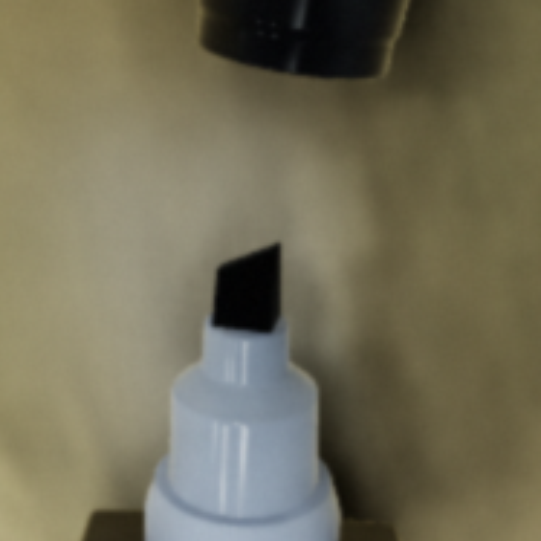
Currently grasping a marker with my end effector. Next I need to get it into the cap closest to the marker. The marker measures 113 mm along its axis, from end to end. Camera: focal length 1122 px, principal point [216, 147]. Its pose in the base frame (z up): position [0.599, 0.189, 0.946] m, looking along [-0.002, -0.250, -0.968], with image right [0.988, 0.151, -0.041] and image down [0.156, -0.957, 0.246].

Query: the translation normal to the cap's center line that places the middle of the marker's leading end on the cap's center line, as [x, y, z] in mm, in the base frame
[0.1, 0.0, -3.1]
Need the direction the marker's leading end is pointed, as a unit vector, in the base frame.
[-0.13, 0.99, 0.01]
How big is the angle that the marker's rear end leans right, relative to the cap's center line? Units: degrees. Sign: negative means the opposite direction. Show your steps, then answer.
Leading end at [259, 243]
20 mm back along its center line: [253, 469]
If it were straight, that would be at [221, 467]
The difference has a component of 32.1 px right
At about 12.0 px/mm, that's 32.1 / 12.0 = 2.7 mm
Its rear end leans asin(2.7 / 20) = 8° that way, so its leading end points left
So: 8
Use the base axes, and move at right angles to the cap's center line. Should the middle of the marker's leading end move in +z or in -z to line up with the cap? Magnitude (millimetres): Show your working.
Move right ≈ -0.1 mm, along [1.00, 0.00, 0.05]
Move away from the camera ≈ 3.1 mm, along [0.05, 0.00, -1.00]
z: -0.1 × 0.05 + 3.1 × -1.0 = -3.1 mm
So: -z, 3.1 mm
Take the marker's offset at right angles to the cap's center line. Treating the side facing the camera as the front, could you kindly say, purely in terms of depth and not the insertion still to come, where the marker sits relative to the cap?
In front of it
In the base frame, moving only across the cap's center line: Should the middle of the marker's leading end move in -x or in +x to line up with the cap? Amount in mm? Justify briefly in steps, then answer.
Move right ≈ -0.1 mm, along [1.00, 0.00, 0.05]
Move away from the camera ≈ 3.1 mm, along [0.05, 0.00, -1.00]
x: -0.1 × 1.0 + 3.1 × 0.05 = 0.1 mm
So: +x, 0.1 mm
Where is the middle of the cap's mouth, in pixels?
[290, 57]
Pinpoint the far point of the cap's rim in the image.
[292, 45]
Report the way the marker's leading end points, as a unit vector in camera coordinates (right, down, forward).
[0.02, -0.97, -0.25]
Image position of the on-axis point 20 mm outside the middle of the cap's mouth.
[250, 293]
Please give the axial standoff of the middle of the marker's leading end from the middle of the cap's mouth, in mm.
14.5 mm
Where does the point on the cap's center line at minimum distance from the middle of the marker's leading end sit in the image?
[261, 231]
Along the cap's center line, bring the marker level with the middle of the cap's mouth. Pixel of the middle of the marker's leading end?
[290, 64]
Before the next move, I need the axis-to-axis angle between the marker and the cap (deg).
8°
